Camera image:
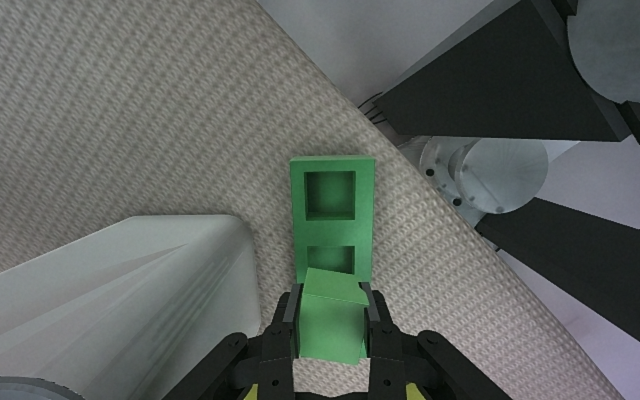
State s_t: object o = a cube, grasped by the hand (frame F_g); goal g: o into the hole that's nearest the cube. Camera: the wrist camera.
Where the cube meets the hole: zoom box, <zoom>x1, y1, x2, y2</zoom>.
<zoom>220, 220, 400, 400</zoom>
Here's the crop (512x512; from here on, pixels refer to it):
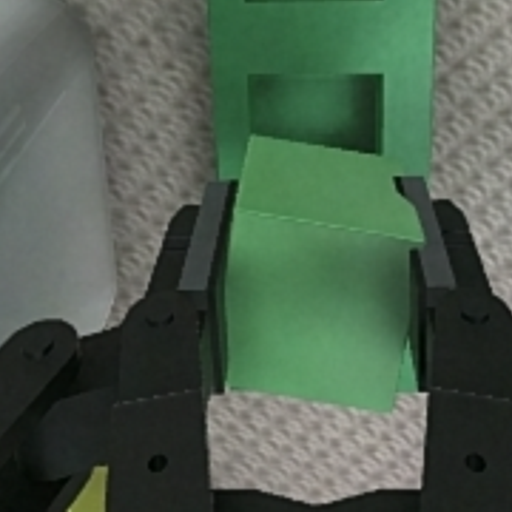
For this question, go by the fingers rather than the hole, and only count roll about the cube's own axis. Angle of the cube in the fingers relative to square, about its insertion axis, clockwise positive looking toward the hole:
+11°
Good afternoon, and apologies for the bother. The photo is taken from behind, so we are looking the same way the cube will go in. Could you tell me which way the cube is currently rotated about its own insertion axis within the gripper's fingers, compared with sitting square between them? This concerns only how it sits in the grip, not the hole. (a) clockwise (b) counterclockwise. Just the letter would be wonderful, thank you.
a
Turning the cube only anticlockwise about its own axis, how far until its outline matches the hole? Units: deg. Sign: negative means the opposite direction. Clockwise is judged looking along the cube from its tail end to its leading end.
10
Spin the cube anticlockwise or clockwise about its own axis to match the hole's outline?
Anticlockwise
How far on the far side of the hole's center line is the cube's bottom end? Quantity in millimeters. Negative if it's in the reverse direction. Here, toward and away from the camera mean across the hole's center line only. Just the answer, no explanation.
2.1
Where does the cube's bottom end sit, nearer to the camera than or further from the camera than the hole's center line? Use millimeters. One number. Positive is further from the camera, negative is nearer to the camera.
2.1
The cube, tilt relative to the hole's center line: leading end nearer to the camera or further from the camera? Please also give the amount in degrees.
8° further
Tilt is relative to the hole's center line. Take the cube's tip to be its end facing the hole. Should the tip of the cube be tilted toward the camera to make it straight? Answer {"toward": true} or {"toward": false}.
{"toward": true}
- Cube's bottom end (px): (314,217)
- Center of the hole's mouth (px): (315,134)
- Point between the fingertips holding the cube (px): (316,231)
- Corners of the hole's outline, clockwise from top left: (247,74), (383,72), (382,192), (252,192)
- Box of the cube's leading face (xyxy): [228, 133, 402, 298]
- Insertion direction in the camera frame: [0.03, -0.26, 0.96]
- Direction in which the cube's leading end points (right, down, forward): [0.04, -0.12, 0.99]
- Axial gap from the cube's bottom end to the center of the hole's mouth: 34.0 mm
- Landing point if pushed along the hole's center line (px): (313,141)
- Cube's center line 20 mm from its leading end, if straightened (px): (315,277)
